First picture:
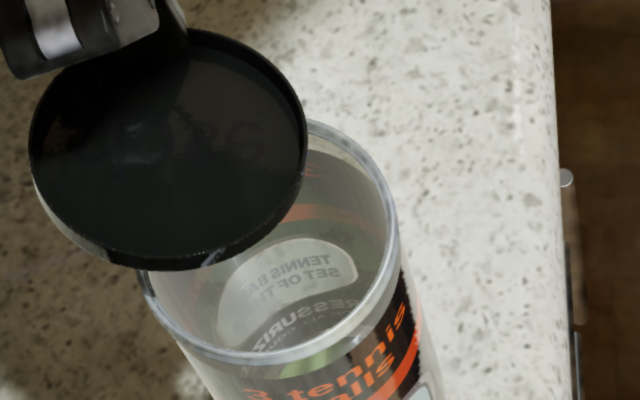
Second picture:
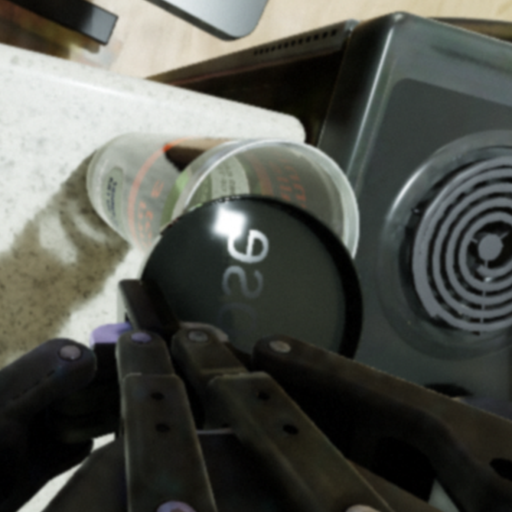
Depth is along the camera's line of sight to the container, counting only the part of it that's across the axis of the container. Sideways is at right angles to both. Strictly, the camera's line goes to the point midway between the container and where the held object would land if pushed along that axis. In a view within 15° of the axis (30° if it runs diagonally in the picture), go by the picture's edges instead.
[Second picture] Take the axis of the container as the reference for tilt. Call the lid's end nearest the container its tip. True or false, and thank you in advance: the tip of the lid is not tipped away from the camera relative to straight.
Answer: False

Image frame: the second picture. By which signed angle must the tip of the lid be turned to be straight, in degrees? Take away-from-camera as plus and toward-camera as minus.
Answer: -10°

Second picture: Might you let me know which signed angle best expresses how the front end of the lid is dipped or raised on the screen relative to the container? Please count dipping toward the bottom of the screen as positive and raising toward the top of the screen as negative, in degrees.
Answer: +8°

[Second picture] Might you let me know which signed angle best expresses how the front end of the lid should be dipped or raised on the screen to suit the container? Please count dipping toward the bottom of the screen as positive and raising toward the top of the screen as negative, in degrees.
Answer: -8°

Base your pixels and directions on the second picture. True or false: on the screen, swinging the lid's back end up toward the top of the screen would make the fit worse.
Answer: True

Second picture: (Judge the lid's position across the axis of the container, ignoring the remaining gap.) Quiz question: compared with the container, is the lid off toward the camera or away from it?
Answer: Toward it

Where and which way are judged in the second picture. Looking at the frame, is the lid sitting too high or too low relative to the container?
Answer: Too low
